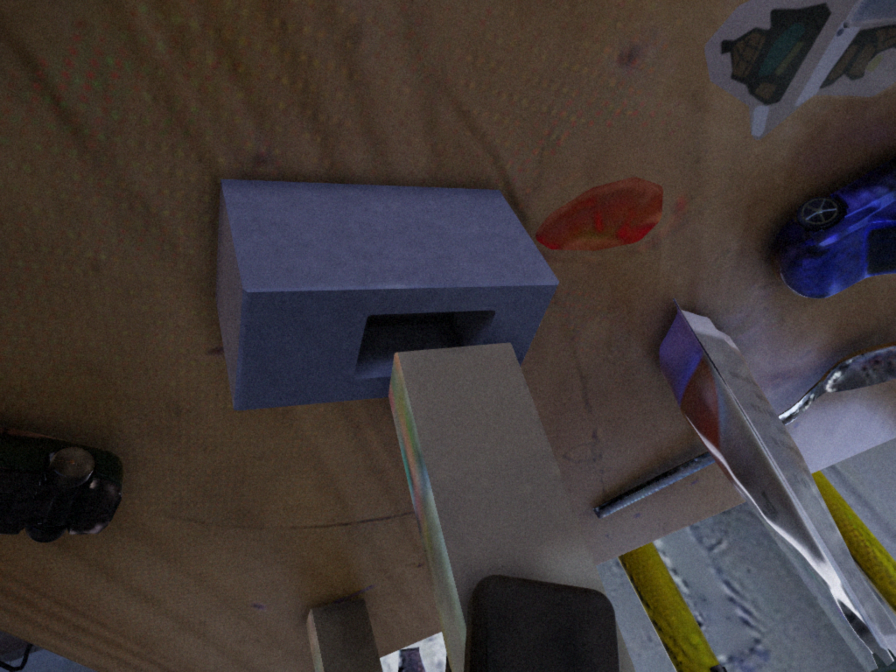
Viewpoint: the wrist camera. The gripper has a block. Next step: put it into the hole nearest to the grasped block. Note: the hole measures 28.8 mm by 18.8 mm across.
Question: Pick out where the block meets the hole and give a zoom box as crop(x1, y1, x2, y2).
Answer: crop(330, 260, 680, 610)
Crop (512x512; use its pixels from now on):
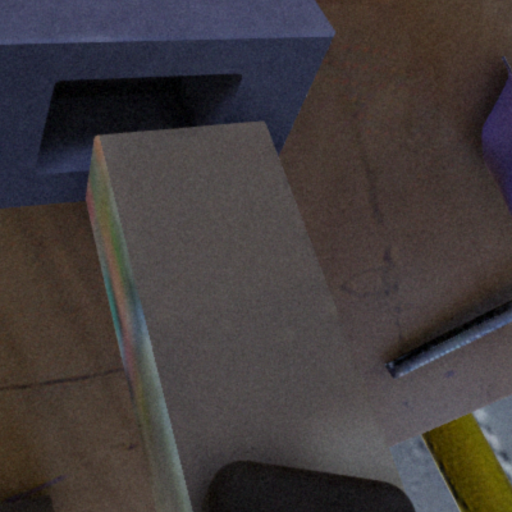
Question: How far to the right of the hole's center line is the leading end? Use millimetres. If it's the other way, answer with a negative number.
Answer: 2.7
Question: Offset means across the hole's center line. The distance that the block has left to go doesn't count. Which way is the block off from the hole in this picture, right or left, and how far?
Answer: Right, 2.7 mm
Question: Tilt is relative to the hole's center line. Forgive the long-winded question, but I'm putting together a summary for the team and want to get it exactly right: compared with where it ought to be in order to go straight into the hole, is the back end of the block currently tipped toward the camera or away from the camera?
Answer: Away
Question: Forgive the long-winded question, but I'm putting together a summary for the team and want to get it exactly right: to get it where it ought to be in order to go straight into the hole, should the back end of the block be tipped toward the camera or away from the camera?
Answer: Toward
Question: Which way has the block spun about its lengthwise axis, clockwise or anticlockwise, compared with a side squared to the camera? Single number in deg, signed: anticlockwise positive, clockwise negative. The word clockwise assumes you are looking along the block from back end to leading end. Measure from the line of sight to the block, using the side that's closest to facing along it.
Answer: -18
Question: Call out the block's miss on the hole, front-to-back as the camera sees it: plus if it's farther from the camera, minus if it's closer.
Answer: +2.3 mm
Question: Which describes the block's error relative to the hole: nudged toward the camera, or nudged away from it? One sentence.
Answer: It's nudged away from the camera.
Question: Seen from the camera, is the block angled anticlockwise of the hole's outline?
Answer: Yes
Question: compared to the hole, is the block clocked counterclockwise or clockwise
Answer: counterclockwise
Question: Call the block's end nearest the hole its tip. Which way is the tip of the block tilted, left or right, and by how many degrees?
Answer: Right, 6 degrees
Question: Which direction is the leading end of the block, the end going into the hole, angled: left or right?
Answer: right
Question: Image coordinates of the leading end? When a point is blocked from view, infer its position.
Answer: [173, 159]
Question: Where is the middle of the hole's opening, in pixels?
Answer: [138, 124]
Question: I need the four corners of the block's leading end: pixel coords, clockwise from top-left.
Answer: [93, 133], [265, 118], [244, 181], [84, 198]
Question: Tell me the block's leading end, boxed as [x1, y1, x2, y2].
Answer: [84, 118, 265, 198]
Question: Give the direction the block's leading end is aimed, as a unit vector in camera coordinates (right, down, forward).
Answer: [-0.23, -0.76, 0.61]
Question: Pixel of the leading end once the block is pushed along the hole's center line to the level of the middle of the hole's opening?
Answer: [159, 126]
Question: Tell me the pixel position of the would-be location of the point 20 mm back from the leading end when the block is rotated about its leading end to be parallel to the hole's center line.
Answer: [222, 269]
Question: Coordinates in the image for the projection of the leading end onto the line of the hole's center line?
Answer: [152, 157]
